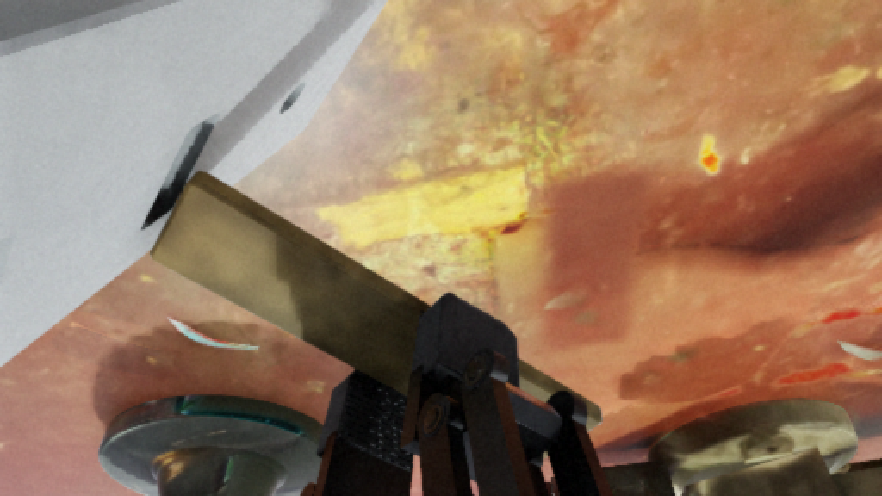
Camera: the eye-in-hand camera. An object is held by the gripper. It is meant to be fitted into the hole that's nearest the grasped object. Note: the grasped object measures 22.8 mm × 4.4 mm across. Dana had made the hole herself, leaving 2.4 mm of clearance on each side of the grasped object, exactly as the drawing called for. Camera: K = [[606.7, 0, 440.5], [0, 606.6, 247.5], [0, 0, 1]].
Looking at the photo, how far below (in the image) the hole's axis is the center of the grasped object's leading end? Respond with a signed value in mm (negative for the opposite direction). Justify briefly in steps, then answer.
Leading end at x=171, y=214, hole at x=179, y=174
Gap along the axis ≈ 2.7 mm
Pushed straight in, it lands at x=159, y=204
Its miss has a component of 36.5 px down in the image
Scale that way ≈ 5.77 px/mm
Offset = 36.5 / 5.77 = 6.3 mm
So: +6.3

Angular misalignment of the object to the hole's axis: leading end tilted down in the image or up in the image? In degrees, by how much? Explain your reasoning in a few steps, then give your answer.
Leading end at x=171, y=214
50 mm back along its center line: x=400, y=343
If it were straight, that would be at x=387, y=380
The difference has a component of 38.0 px up in the image
At about 5.15 px/mm, that's 38.0 / 5.15 = 7.4 mm
Its back end leans asin(7.4 / 50) = 9° that way, so its leading end points down in the image
So: 9° down

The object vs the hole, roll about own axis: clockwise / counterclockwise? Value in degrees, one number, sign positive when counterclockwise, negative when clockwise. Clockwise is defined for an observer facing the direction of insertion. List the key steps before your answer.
Across its leading end, its midline runs from x=151, y=252 to x=194, y=171
Matched to the hole, that would run from x=152, y=250 to x=192, y=173
So it's rolled about 3° clockwise
So: -3

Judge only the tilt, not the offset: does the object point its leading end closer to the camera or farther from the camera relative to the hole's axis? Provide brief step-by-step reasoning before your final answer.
If it were straight, the object would be seen about 77° from end-on
It's seen about 85° from end-on
Its back end leans 85 - 77 = 8° farther from the camera, so its leading end points closer to the camera
So: closer

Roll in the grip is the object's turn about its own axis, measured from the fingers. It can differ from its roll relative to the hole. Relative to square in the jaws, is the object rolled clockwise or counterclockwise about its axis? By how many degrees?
2° clockwise

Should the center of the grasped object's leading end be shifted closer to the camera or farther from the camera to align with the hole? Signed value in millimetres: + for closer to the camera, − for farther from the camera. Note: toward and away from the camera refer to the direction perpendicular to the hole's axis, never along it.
+3.9

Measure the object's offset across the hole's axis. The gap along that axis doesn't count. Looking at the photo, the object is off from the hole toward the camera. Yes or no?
No
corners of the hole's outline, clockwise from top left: x=189, y=129, x=223, y=109, x=171, y=209, x=138, y=233
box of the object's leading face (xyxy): [146, 167, 198, 257]
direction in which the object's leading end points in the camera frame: [-0.81, -0.51, -0.30]
